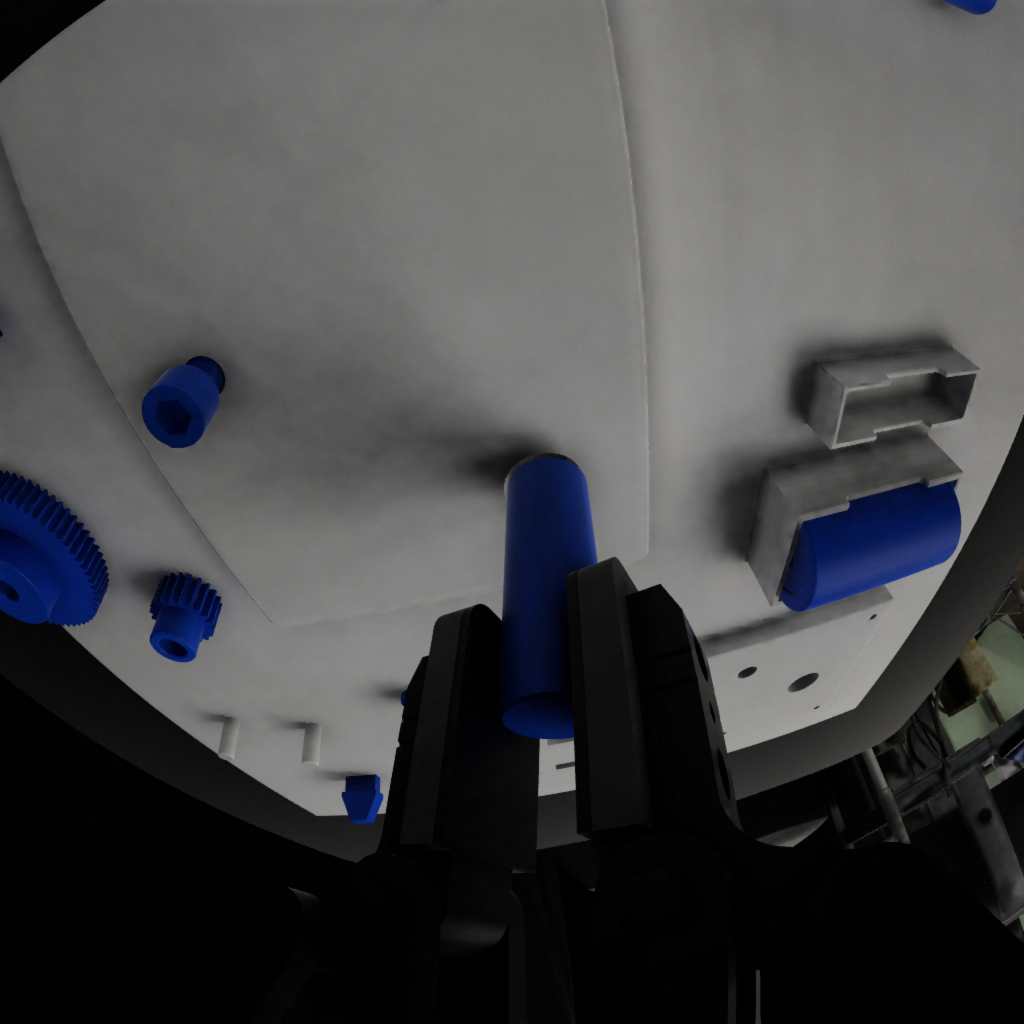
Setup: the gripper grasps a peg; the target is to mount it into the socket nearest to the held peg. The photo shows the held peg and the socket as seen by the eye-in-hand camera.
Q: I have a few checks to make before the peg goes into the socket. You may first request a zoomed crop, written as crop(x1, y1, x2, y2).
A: crop(350, 310, 850, 810)
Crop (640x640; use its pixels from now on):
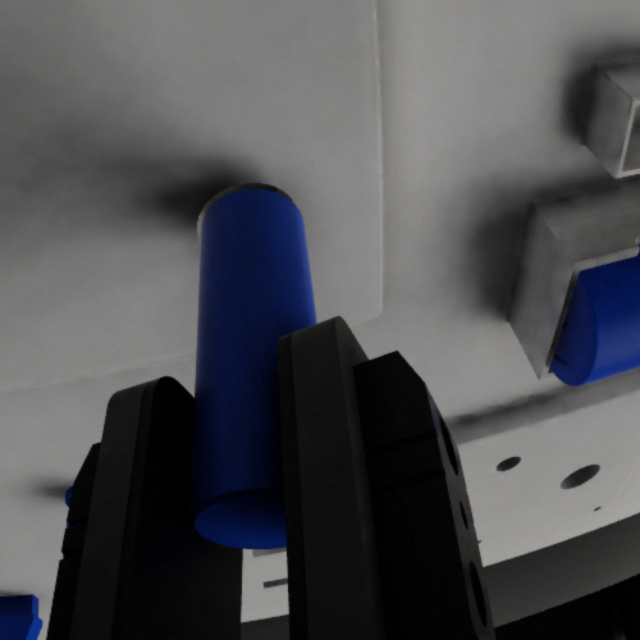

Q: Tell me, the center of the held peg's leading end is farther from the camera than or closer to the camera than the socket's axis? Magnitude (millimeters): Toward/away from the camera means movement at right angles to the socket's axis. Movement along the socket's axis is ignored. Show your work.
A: Leading end at x=252, y=227, socket at x=248, y=224
Gap along the axis ≈ 5.8 mm
Pushed straight in, it lands at x=247, y=205
Its miss has a component of 19.2 px closer to the camera
Scale that way ≈ 4.7 px/mm
Offset = 19.2 / 4.7 = 4.1 mm
Final answer: 4.1 mm closer

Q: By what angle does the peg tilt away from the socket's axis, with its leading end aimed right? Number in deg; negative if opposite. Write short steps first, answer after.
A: Leading end at x=252, y=227
30 mm back along its center line: x=259, y=385
If it were straight, that would be at x=289, y=379
The difference has a component of 30.6 px left
At about 8.02 px/mm, that's 30.6 / 8.02 = 3.8 mm
Its tail end leans asin(3.8 / 30) = 7° that way, so its leading end points right
Final answer: +7

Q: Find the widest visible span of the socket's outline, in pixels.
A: 100

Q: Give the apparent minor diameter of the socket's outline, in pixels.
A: 77

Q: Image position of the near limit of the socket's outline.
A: x=238, y=185

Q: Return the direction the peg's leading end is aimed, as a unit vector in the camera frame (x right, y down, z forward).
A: [0.02, -0.69, 0.73]

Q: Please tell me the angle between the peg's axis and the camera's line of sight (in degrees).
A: 41

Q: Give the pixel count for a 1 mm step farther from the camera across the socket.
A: 4.6
